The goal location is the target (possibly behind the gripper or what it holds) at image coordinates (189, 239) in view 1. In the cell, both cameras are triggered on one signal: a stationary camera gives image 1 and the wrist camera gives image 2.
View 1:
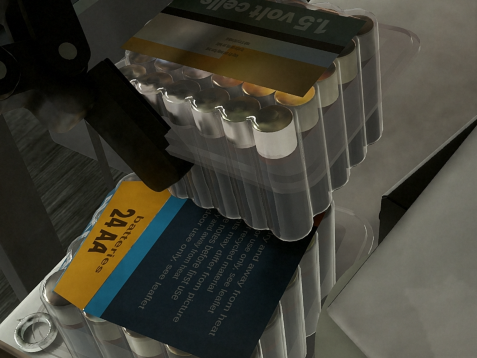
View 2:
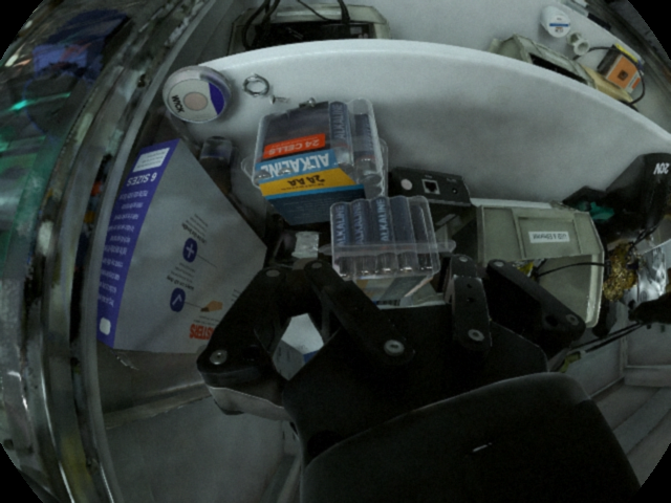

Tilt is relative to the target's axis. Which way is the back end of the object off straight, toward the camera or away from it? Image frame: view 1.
Away from the camera, by 3°.
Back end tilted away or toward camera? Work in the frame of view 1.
away
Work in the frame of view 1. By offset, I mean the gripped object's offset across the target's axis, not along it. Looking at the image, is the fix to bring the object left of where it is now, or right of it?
The fix is to bring it left.
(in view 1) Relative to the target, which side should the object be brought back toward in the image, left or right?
Left
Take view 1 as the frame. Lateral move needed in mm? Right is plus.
-25.3 mm
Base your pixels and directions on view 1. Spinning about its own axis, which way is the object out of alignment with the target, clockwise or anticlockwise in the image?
It's out clockwise.
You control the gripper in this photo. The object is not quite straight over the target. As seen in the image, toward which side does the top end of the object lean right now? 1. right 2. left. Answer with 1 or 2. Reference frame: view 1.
2
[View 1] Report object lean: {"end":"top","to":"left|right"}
{"end":"top","to":"left"}
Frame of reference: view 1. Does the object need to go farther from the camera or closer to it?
Closer to the camera, by 17.8 mm.
